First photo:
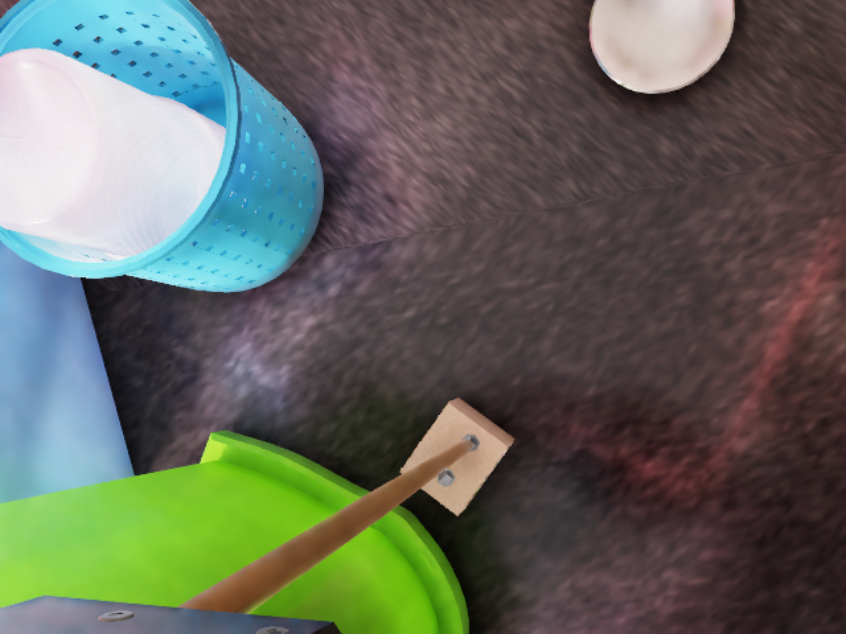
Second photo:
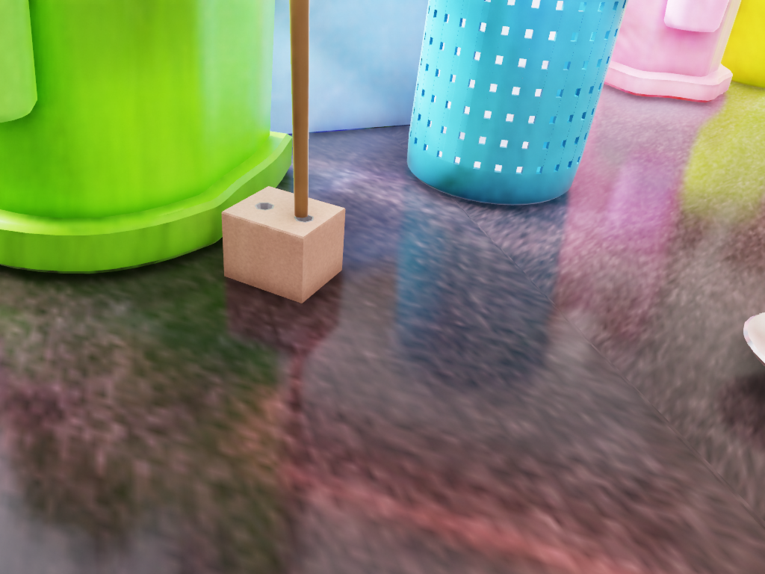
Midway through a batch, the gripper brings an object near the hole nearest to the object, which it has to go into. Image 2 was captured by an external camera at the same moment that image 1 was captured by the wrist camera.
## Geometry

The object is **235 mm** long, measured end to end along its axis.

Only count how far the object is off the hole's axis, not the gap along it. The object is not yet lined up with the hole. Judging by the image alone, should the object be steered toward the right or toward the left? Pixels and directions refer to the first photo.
Toward the right
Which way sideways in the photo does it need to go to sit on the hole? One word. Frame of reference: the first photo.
right
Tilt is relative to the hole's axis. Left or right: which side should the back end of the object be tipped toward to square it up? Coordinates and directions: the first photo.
Right
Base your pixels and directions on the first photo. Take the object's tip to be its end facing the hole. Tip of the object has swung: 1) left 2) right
2
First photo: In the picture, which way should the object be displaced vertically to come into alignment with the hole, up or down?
Up
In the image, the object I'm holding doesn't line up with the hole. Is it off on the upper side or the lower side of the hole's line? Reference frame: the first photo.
lower
